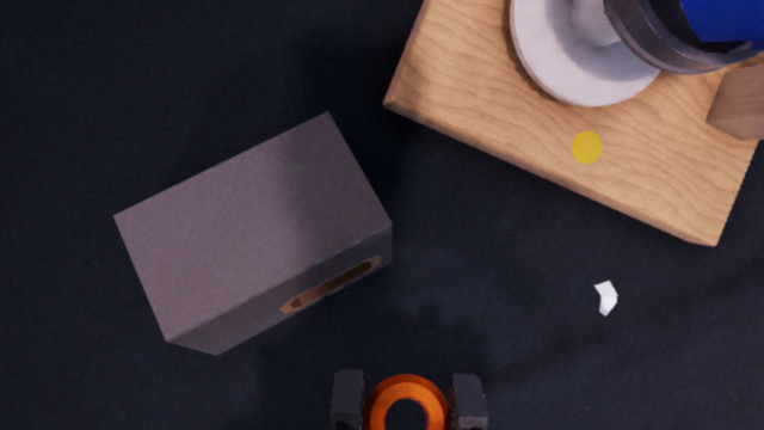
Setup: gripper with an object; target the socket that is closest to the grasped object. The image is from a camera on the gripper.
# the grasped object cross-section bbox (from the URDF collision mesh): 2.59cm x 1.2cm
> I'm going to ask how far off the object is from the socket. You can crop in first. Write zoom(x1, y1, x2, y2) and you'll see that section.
zoom(220, 170, 480, 430)
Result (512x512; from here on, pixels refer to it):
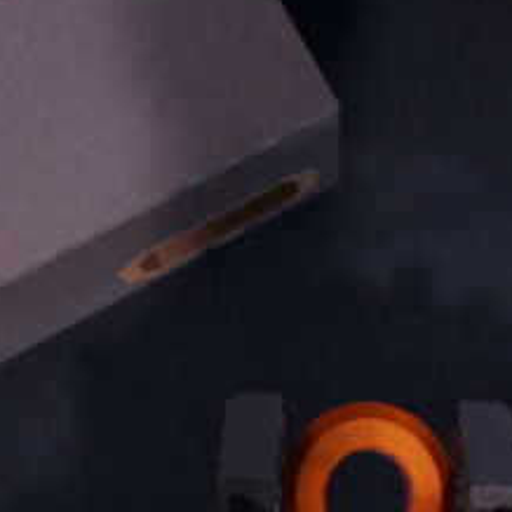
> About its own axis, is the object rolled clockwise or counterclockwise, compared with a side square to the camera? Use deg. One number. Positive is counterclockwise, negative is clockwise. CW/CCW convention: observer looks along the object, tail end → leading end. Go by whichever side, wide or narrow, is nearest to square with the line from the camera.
-2
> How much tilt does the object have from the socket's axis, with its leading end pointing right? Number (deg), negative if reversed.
0
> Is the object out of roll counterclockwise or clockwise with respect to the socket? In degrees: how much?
2° clockwise
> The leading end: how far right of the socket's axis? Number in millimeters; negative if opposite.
0.9
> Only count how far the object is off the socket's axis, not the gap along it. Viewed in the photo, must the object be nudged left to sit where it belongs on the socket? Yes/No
Yes
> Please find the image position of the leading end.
(325, 413)
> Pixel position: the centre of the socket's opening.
(221, 226)
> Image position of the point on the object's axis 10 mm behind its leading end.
(357, 474)
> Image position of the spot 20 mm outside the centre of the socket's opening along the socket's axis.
(280, 340)
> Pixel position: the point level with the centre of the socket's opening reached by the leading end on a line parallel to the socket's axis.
(227, 227)
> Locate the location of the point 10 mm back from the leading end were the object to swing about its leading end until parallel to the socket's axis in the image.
(357, 474)
